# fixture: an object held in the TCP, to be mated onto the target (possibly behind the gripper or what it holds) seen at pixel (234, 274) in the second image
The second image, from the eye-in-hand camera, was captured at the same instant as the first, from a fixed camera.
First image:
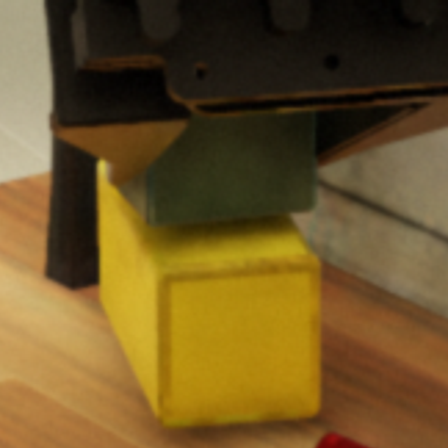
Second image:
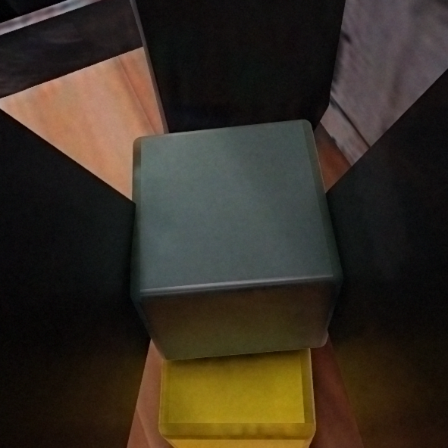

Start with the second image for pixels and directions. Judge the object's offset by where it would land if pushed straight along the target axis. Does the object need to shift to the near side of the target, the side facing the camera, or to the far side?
far
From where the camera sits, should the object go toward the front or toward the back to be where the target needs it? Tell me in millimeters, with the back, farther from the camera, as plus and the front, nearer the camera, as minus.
+2 mm
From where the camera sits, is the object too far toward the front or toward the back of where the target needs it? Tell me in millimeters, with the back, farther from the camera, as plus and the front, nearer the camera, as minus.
-2 mm
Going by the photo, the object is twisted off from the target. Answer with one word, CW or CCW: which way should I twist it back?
CW
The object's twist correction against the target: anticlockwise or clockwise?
The twist correction is clockwise.
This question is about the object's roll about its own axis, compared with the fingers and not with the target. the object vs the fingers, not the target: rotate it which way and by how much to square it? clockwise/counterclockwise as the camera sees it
clockwise, 2°
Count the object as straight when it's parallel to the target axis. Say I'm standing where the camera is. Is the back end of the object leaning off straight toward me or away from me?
Away
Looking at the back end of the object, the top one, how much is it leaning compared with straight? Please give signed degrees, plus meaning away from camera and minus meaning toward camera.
+2°
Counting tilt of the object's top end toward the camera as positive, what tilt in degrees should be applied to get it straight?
2°
